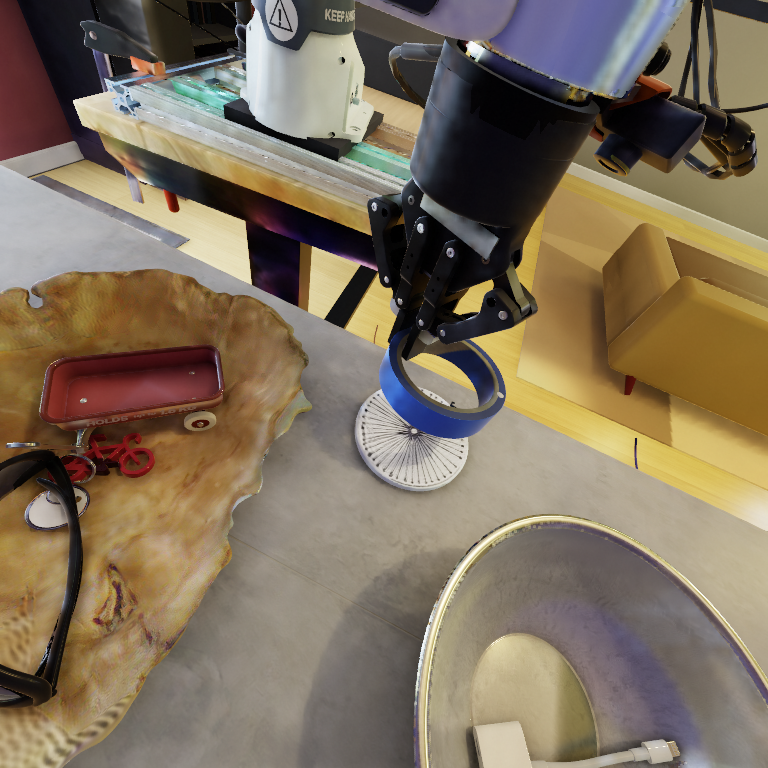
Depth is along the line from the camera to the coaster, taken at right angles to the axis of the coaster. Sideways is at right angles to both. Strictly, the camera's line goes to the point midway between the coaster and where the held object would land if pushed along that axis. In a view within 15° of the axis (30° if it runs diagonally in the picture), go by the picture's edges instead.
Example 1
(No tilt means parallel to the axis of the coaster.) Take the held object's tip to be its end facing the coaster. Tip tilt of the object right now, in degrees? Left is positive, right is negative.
+3.0°

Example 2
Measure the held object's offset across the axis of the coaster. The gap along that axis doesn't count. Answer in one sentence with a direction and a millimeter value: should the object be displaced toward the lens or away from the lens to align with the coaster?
It should be displaced 11.3 mm toward the lens.

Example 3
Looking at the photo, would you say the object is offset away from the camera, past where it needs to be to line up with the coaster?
Yes

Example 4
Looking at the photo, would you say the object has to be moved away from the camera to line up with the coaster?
No

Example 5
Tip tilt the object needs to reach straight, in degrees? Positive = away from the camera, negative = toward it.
+4.9°

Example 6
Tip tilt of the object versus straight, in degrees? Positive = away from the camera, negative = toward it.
-4.9°
